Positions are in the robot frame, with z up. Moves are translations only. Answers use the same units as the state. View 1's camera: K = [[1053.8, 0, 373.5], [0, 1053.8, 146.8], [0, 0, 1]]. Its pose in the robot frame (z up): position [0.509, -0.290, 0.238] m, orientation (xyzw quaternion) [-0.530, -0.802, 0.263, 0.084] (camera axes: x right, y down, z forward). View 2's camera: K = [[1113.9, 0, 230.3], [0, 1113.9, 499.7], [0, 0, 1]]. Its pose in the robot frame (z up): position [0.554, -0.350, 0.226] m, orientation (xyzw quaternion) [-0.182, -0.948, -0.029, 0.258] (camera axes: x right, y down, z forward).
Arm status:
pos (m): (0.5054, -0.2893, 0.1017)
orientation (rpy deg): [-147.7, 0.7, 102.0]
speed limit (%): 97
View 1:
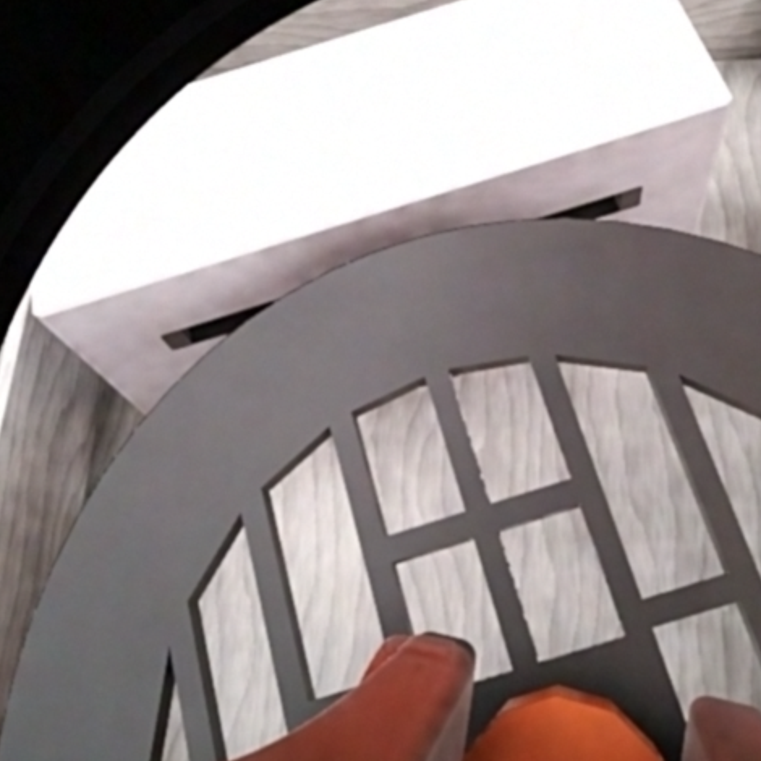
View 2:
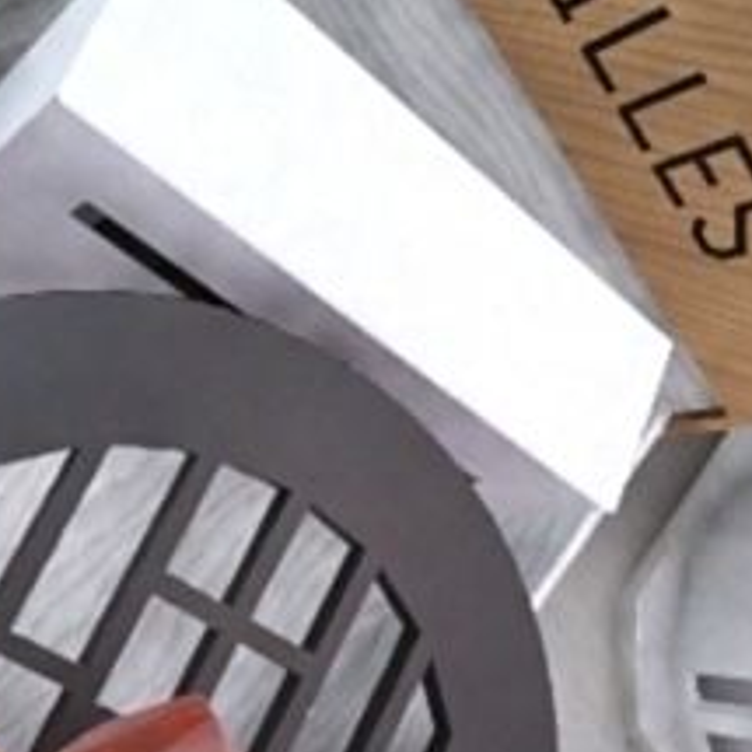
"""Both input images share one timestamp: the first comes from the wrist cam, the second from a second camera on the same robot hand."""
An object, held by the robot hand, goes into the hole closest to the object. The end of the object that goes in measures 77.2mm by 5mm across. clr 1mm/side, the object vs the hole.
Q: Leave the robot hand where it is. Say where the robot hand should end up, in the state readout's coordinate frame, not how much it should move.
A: (0.5054, -0.2893, 0.1017)
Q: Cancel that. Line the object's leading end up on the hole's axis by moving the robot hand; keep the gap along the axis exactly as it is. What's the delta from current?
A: (0.0000, 0.0000, -0.0220)
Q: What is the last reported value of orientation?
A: [-147.7, 0.7, 102.0]
